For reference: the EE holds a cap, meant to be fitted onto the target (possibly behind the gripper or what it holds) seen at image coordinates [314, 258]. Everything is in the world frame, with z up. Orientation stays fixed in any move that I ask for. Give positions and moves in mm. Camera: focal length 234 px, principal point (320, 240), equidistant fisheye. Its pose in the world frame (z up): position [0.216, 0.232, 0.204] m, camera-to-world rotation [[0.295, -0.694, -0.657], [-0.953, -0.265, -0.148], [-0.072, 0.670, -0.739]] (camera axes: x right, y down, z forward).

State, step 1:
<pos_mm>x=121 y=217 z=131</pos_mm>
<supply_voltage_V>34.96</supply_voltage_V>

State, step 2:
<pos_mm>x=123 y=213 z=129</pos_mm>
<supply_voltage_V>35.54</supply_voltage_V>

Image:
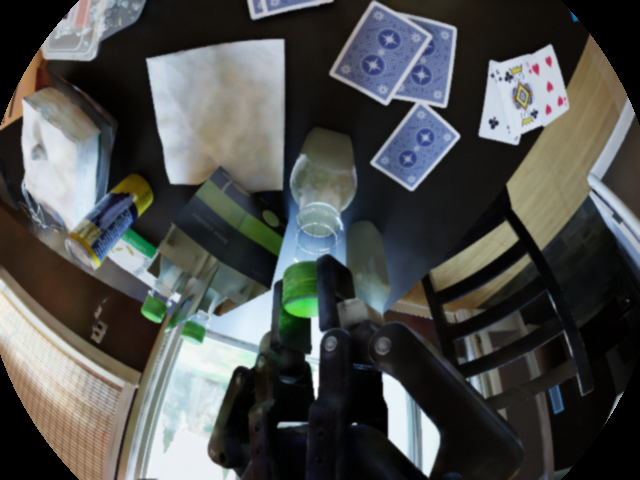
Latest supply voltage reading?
35.54 V

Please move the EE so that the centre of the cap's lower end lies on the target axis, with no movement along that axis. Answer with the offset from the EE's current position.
x=10 y=0 z=0

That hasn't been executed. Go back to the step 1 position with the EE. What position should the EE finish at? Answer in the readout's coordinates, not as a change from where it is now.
x=121 y=217 z=131
